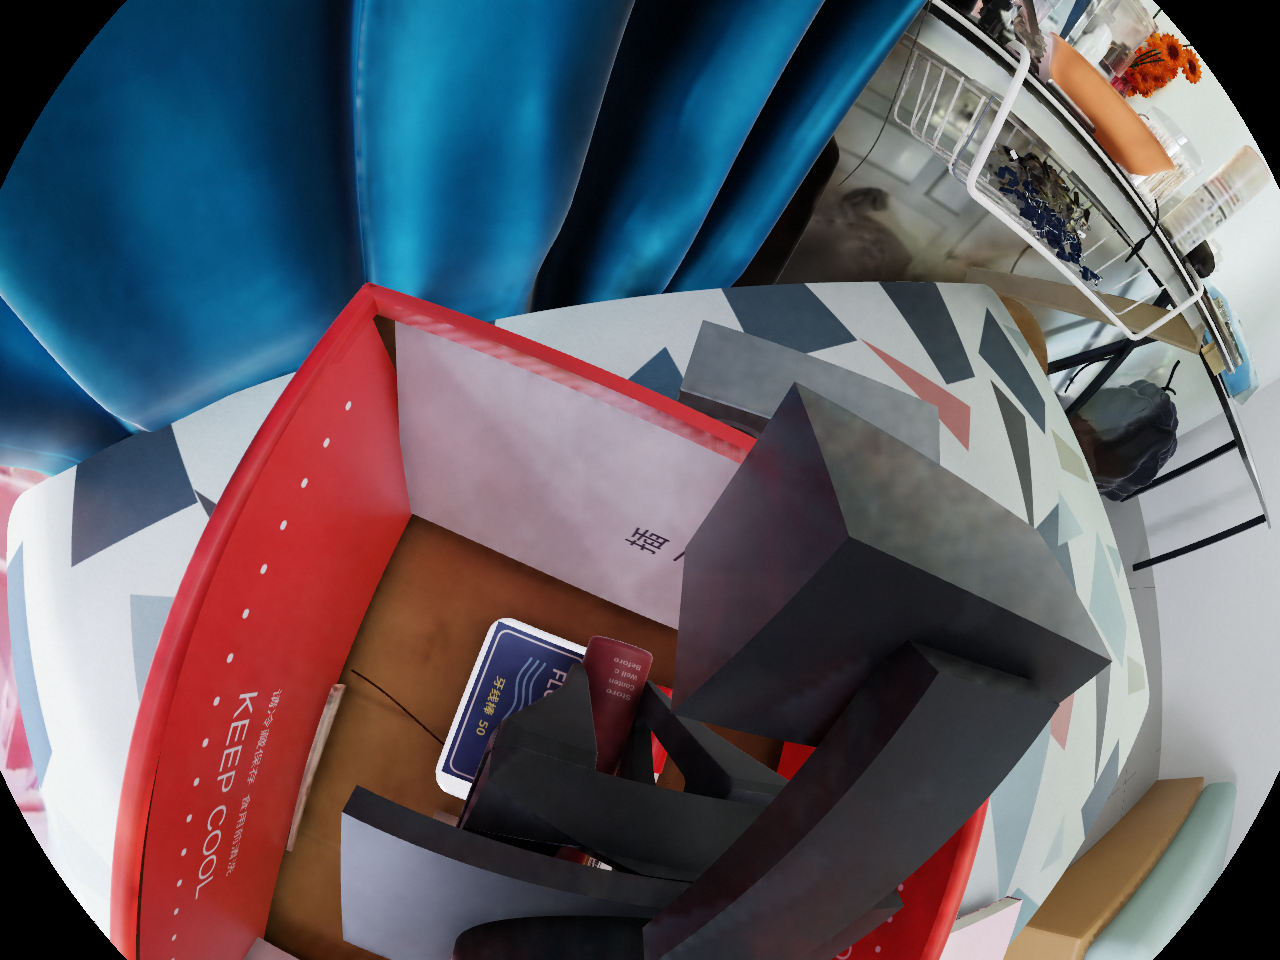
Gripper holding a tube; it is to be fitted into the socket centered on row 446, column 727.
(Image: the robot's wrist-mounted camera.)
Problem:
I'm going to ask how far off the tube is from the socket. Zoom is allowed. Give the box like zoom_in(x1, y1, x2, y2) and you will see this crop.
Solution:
zoom_in(440, 380, 840, 780)
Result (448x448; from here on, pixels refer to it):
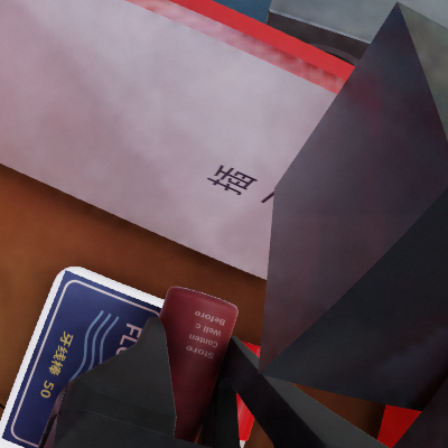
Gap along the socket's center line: 76 mm
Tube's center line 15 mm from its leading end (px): [189, 342]
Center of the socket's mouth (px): [322, 73]
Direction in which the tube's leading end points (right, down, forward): [0.30, -0.86, 0.41]
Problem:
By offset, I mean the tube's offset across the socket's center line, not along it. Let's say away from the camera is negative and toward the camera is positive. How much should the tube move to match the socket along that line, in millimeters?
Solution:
+18 mm
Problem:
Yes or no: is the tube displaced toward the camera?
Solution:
No
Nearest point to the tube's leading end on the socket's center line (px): [257, 305]
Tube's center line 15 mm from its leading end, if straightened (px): [189, 342]
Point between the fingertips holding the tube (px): [186, 342]
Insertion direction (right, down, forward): [0.30, -0.86, 0.42]
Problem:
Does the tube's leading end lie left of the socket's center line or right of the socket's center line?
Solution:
Left
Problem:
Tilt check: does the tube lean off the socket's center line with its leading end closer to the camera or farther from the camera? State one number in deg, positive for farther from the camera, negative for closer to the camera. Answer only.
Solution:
-1
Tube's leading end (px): [204, 296]
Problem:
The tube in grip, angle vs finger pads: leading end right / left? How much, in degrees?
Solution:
0°
